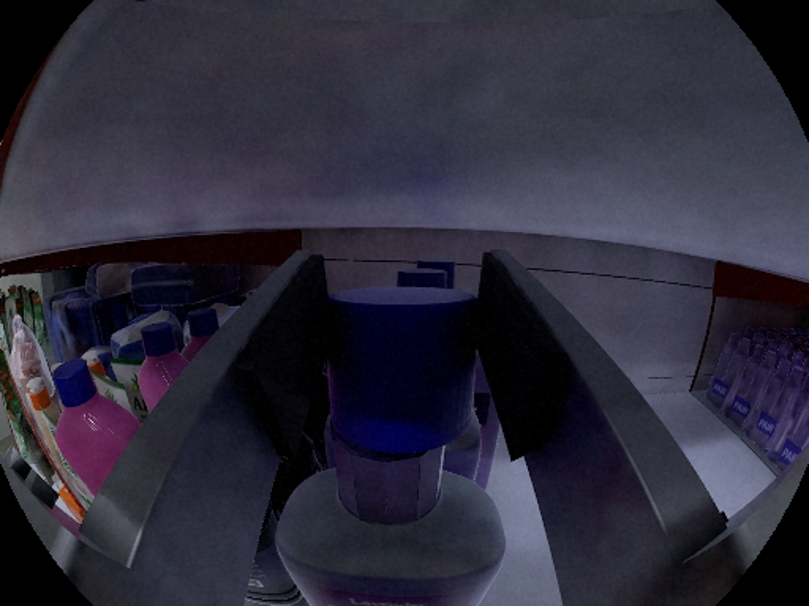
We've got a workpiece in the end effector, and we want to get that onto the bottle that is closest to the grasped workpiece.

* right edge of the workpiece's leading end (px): [470, 409]
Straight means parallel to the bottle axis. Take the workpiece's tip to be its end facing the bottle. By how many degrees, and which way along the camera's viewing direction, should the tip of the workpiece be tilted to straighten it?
5° away from the camera
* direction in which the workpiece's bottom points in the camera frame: [0.00, 0.99, 0.15]
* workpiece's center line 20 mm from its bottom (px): [401, 343]
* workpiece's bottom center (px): [401, 411]
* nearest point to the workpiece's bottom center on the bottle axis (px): [387, 413]
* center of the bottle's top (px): [387, 422]
